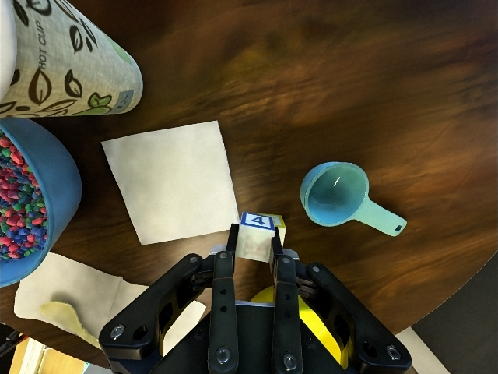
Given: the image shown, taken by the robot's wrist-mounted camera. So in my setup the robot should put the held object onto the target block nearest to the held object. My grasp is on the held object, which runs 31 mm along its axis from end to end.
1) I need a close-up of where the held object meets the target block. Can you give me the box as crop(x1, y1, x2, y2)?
crop(190, 170, 310, 290)
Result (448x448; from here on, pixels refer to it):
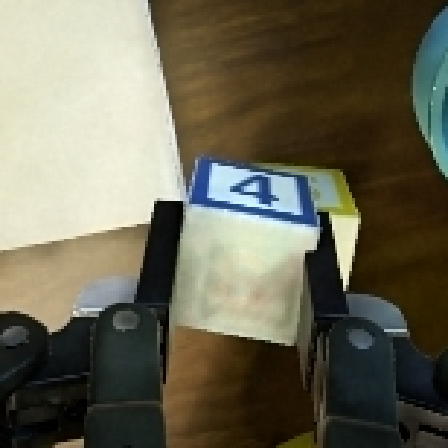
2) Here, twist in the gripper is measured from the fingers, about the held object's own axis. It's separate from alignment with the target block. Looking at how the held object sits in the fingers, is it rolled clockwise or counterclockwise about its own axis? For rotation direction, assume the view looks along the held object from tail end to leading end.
Clockwise
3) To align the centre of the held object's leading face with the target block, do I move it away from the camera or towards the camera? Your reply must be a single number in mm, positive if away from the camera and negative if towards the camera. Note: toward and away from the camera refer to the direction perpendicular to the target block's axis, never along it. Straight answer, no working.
16
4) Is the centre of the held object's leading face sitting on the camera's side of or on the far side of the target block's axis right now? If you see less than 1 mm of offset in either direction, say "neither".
Camera's side
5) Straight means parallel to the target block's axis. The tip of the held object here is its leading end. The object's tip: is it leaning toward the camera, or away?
away
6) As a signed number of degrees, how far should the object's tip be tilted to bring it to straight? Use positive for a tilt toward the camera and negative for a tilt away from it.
+4.5°
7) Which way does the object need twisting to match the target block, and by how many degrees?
Counterclockwise, 4.0°
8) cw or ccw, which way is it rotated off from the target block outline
cw
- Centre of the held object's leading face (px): [243, 217]
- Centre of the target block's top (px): [299, 260]
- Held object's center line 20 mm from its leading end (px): [243, 254]
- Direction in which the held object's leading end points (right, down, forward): [0.03, -0.21, 0.98]
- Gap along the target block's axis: 2 mm
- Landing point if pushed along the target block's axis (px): [243, 213]
